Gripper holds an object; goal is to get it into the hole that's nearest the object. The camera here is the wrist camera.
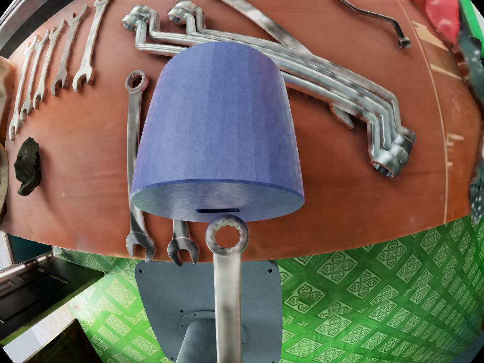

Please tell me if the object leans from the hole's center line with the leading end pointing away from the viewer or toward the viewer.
Away
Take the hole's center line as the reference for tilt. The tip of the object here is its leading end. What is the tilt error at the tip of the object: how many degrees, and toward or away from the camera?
7° away from the camera
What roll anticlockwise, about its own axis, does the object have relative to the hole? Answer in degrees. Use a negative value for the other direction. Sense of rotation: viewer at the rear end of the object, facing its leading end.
-2
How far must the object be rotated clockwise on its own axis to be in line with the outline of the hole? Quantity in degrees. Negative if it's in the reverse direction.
-2
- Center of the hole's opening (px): (217, 210)
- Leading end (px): (227, 215)
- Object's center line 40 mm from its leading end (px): (229, 330)
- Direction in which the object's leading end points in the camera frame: [-0.03, -0.89, 0.46]
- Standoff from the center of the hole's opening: 1.7 mm
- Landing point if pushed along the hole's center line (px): (227, 210)
